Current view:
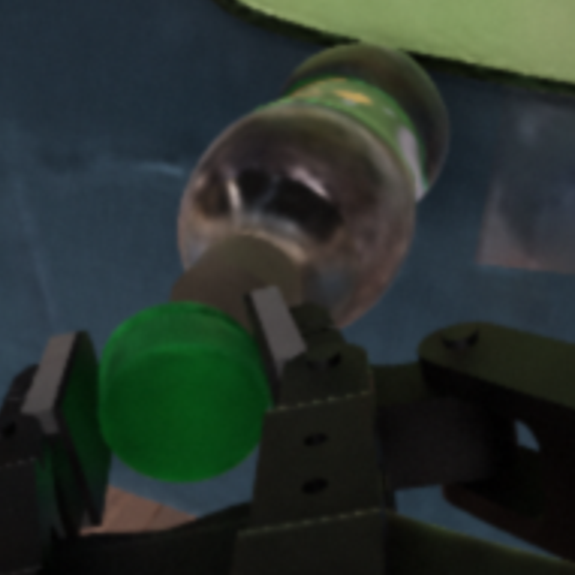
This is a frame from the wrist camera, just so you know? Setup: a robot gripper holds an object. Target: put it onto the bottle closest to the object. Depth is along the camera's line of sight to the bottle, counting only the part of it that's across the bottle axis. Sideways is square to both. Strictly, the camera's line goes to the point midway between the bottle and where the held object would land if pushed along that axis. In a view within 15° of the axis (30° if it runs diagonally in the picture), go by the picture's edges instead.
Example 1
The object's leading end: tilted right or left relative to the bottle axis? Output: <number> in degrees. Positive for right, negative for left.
-20
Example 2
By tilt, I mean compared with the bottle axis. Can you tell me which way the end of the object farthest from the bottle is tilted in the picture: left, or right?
Right
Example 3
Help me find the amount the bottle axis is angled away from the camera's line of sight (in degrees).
36 deg
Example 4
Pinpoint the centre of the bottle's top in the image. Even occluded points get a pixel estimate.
x=224, y=316
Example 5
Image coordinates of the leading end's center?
x=179, y=370
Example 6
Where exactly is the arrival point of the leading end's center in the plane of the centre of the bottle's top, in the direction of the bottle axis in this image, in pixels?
x=222, y=316
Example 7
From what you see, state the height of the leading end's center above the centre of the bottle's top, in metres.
0.0230 m
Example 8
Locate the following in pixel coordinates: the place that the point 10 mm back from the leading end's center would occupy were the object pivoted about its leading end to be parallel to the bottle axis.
x=157, y=398
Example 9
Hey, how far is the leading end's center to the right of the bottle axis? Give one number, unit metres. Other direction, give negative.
-0.0003
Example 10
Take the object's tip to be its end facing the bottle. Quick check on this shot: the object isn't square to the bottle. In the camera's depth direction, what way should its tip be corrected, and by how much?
Toward the camera, 17°
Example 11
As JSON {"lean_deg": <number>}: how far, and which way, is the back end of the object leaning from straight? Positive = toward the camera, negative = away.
{"lean_deg": 17}
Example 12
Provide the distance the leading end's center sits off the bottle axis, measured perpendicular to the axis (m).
0.0004 m
